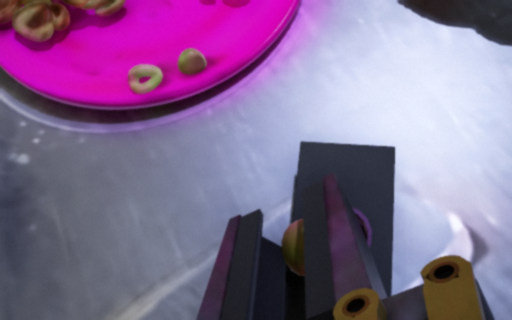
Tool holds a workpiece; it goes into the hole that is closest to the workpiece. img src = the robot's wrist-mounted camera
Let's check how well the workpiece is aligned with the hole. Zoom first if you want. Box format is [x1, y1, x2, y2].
[210, 130, 400, 320]
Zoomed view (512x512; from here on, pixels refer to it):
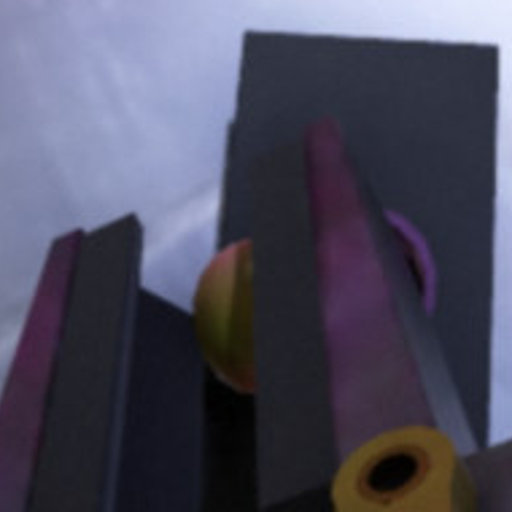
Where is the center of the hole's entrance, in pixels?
[357, 294]
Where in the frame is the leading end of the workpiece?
[261, 317]
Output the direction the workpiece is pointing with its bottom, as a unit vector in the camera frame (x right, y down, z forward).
[0.21, 0.39, 0.90]
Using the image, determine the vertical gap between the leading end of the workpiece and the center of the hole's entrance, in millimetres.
3.3 mm
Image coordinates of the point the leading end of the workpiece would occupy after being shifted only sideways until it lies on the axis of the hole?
[357, 287]
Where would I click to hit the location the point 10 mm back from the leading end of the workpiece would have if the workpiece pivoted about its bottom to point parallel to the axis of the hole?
[257, 295]
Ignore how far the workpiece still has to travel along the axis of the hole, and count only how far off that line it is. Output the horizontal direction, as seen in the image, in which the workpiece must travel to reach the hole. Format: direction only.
right
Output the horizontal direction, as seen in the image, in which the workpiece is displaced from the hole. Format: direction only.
left
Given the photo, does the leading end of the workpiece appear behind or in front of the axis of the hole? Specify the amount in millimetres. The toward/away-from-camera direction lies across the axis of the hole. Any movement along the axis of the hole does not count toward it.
in front, 3.7 mm
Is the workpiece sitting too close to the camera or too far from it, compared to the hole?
Too close
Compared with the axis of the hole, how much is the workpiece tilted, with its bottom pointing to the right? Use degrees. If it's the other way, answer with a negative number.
+4.8
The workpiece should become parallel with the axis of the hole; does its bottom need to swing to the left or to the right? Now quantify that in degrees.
left, 4.8°
